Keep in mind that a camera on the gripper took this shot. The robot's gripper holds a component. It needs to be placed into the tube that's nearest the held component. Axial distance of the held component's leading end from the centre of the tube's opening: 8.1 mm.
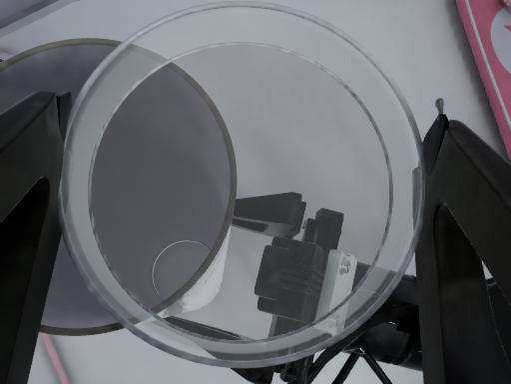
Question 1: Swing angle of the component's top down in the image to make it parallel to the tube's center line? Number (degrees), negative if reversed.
-2

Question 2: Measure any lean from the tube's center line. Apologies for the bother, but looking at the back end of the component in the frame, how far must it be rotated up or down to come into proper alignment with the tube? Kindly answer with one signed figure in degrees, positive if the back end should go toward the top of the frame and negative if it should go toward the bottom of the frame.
+2°

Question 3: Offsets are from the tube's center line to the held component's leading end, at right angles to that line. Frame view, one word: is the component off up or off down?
down

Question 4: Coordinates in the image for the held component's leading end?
(242, 186)

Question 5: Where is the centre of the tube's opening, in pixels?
(84, 178)

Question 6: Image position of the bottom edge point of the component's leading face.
(241, 344)

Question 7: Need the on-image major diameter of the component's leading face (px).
305 px

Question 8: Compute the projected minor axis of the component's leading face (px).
300 px

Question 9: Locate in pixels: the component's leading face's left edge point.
(87, 185)

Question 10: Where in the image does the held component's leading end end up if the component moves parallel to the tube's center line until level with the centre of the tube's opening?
(240, 194)
